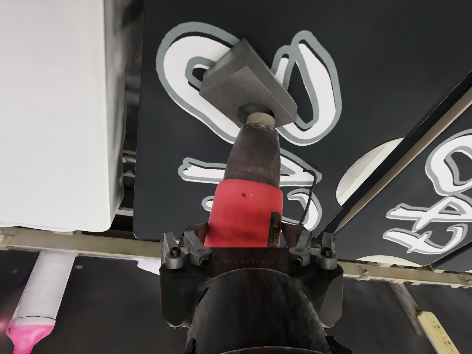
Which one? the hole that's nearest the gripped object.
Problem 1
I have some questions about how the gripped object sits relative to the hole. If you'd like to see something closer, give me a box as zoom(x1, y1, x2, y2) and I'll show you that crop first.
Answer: zoom(150, 50, 350, 250)
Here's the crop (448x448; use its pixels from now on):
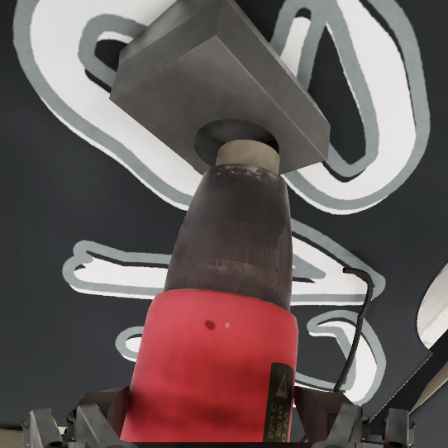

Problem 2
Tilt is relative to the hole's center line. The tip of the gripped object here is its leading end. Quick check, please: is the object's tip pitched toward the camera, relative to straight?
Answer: Yes

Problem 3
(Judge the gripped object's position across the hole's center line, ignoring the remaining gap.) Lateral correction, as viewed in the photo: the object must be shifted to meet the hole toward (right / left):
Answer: Left

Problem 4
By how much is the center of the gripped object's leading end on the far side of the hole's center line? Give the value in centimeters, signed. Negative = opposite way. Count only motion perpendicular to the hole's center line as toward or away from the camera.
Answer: -0.91

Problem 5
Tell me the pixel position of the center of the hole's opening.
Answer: (235, 148)

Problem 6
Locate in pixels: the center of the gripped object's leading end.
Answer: (248, 155)

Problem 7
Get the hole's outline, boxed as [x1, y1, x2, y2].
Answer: [193, 118, 278, 173]

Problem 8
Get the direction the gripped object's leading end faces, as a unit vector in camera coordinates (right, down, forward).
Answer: [0.17, -0.96, 0.24]

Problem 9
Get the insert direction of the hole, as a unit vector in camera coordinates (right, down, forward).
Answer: [0.17, -0.92, 0.37]

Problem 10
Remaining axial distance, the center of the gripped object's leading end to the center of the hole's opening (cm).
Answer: 1.01 cm

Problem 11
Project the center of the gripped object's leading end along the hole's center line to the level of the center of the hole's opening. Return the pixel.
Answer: (251, 139)

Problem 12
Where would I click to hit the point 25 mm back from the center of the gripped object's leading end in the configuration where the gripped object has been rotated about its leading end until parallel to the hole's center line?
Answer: (242, 196)
